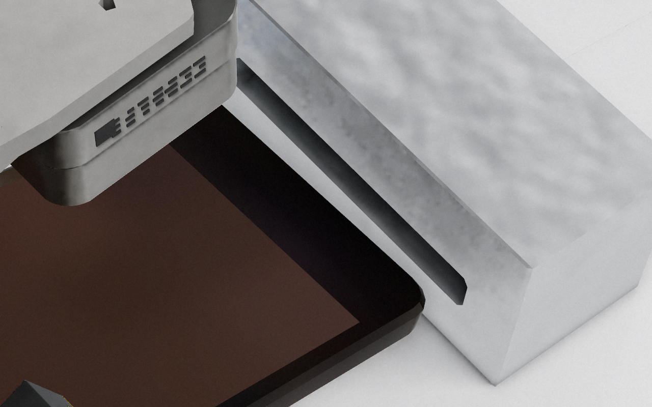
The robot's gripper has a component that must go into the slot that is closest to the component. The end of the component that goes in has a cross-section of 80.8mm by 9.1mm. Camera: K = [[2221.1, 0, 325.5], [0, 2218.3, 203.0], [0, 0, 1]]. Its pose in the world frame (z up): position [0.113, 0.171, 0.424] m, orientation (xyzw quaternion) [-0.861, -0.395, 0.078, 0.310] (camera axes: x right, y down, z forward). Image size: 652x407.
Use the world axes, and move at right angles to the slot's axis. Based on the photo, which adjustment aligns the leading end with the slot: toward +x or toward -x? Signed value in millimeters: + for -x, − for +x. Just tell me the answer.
-0.1
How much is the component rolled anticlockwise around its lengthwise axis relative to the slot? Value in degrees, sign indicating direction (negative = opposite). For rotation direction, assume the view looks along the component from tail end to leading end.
0
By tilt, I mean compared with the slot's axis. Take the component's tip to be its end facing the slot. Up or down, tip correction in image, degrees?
Up 3°
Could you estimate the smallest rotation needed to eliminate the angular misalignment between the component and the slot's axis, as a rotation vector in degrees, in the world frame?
[13, -1, -3]
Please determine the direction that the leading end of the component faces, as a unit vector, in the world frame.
[-0.01, 0.97, -0.23]
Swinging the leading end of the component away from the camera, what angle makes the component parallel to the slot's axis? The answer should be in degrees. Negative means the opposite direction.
-13
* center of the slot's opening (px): (345, 178)
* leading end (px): (311, 198)
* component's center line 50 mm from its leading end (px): (152, 280)
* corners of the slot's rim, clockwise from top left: (235, 53), (468, 282), (461, 309), (232, 81)
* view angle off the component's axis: 50 deg
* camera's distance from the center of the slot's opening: 51.3 cm
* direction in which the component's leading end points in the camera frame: [0.68, -0.35, 0.64]
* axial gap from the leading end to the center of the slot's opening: 10.3 mm
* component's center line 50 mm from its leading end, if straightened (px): (138, 305)
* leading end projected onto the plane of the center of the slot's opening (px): (345, 177)
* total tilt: 13 deg
